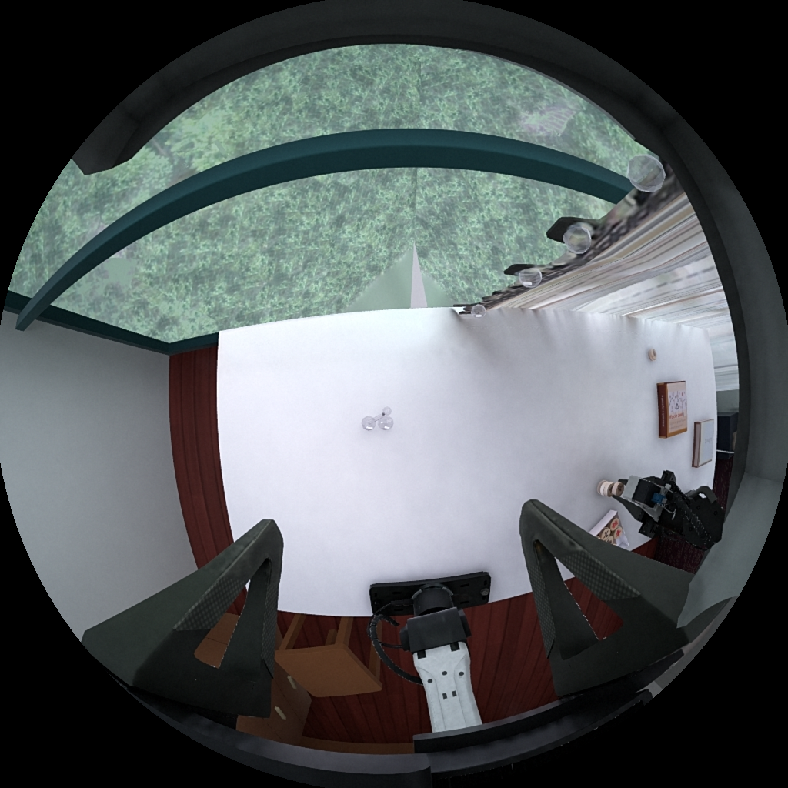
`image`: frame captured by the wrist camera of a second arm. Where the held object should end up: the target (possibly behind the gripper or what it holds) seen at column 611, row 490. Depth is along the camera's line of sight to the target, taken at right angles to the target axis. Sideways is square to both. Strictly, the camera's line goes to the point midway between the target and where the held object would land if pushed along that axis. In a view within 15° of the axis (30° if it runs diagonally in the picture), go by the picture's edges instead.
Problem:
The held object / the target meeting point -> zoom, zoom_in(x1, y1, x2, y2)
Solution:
zoom_in(560, 450, 660, 550)
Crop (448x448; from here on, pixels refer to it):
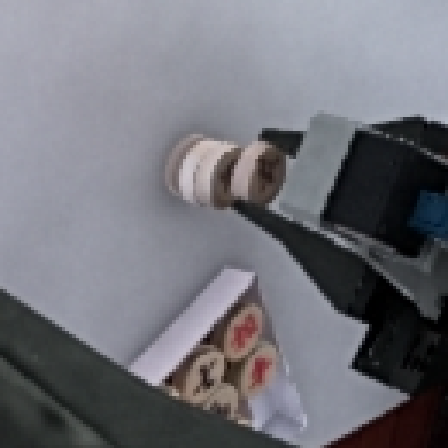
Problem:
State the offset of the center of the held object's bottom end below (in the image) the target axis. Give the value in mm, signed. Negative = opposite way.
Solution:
-5.3
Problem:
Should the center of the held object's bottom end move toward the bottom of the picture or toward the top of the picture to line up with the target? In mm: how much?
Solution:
down, 5.3 mm
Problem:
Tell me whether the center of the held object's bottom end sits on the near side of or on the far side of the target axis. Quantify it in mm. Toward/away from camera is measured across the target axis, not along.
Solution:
Unclear from this view: probably between 10.0 mm to the near side and 0.0 mm. A closer look or another angle would help.
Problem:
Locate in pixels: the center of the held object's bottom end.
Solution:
[251, 171]
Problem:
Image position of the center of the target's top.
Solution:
[230, 179]
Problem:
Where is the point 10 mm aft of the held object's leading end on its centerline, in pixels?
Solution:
[268, 177]
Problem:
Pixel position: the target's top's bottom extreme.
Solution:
[219, 209]
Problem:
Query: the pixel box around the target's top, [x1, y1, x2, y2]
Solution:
[209, 147, 251, 209]
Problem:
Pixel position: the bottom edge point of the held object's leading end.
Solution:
[239, 203]
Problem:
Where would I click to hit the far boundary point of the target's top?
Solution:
[248, 185]
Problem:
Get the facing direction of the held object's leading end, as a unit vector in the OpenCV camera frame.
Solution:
[-0.04, 0.03, 1.00]
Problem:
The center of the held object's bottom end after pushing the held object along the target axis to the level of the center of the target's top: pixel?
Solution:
[232, 165]
